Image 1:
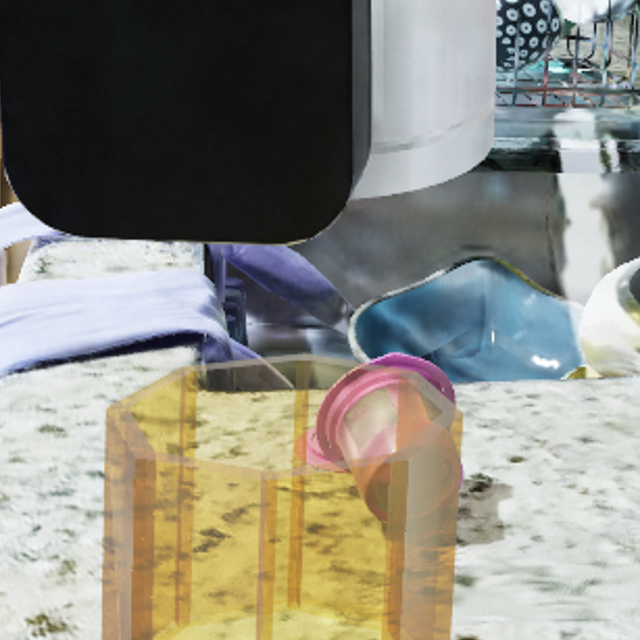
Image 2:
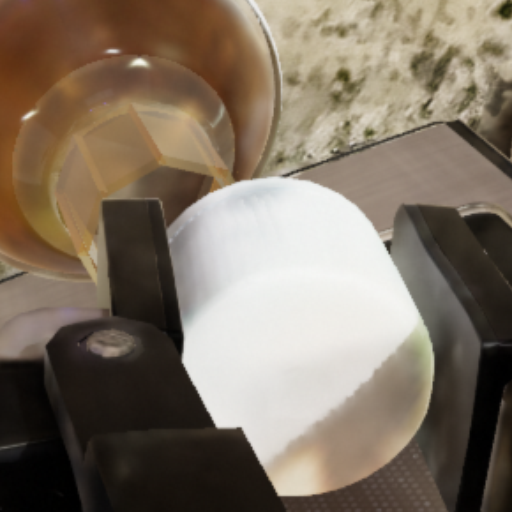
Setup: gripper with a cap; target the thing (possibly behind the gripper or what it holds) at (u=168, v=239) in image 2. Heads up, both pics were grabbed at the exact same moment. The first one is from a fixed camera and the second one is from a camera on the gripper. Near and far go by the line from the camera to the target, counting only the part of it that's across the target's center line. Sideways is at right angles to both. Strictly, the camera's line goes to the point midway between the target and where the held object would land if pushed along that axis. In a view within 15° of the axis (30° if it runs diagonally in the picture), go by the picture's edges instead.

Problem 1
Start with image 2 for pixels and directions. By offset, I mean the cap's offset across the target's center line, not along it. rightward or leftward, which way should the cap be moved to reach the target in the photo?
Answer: leftward

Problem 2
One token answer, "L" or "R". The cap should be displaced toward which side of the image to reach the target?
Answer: L

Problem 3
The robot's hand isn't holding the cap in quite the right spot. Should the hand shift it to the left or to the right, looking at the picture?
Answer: It should shift it to the left.

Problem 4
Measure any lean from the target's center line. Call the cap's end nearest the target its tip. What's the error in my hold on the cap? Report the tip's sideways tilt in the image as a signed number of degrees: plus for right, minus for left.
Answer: 8.8°

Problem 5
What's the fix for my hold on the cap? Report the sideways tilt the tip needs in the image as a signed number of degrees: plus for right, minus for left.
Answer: -8.8°

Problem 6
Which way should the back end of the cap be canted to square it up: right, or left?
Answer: It should be canted right.
